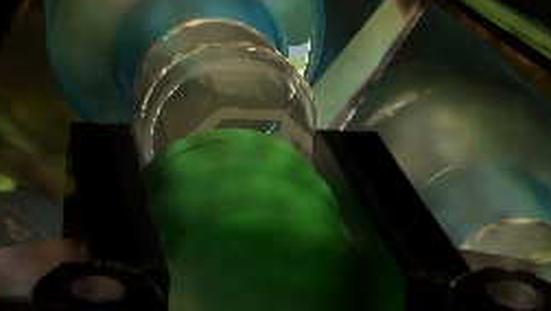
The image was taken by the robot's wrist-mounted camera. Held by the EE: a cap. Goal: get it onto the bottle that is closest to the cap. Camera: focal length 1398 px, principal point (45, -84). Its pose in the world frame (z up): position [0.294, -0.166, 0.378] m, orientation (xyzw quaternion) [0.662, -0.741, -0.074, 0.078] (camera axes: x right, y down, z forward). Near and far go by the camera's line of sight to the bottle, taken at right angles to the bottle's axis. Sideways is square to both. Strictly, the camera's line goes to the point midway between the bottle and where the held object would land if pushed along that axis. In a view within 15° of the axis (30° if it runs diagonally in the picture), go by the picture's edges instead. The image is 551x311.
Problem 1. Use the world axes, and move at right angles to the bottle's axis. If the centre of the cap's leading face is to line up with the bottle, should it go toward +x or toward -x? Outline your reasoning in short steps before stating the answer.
Move to the right ≈ 4.2 mm, along [0.24, -0.97, 0.00]
Move away from the viewer ≈ 0.4 mm, along [-0.97, -0.24, 0.00]
x: 4.2 × 0.24 + 0.4 × -0.97 = 0.6 mm
Final answer: +x
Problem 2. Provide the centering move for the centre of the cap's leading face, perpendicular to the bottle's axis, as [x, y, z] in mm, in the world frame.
[0.6, -4.2, 0.0]
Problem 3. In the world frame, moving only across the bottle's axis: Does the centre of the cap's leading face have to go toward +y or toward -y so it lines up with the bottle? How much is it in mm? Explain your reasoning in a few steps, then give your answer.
Move to the right ≈ 4.2 mm, along [0.24, -0.97, 0.00]
Move away from the viewer ≈ 0.4 mm, along [-0.97, -0.24, 0.00]
y: 4.2 × -0.97 + 0.4 × -0.24 = -4.2 mm
Final answer: -y, 4.2 mm
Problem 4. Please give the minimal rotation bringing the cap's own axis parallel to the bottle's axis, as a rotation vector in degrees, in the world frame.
[-1, 5, 0]
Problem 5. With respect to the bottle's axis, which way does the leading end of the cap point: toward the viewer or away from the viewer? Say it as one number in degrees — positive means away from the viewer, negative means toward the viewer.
-5
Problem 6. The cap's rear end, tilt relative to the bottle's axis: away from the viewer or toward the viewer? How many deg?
away, 5°
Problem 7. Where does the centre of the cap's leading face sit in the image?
(224, 223)
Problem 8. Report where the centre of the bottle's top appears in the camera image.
(246, 181)
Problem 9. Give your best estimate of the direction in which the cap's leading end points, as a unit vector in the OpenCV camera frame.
[-0.04, -0.29, 0.96]
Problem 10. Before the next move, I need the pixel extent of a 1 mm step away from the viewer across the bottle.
7.4
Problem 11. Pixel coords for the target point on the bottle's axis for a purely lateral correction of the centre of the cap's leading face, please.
(259, 214)
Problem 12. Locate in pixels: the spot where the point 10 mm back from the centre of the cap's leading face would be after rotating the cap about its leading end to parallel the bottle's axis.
(237, 261)
